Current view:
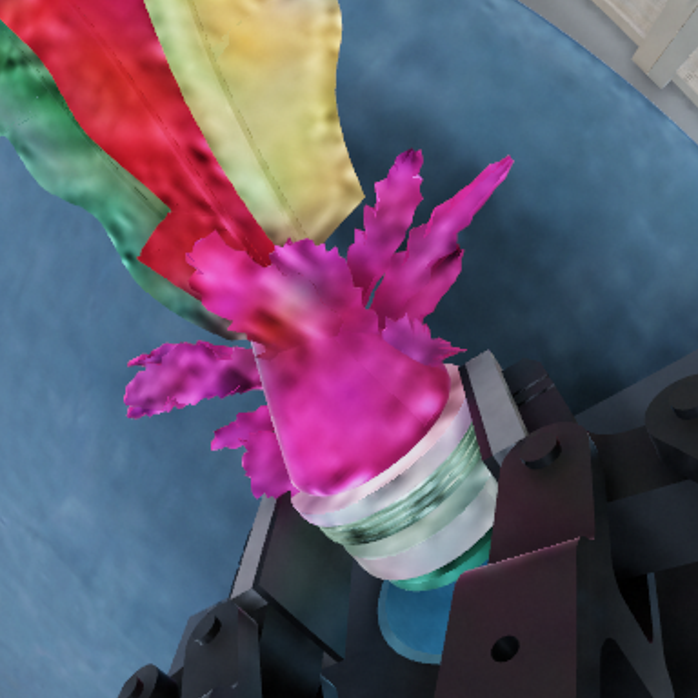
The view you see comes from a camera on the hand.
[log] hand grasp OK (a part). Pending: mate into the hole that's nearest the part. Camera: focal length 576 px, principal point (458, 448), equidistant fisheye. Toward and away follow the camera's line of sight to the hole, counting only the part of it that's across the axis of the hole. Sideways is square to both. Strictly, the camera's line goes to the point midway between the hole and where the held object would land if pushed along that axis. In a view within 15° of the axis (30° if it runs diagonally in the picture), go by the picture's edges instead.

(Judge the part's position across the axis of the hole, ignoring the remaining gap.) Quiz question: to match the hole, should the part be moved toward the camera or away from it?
Toward it
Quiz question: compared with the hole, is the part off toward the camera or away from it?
Away from it
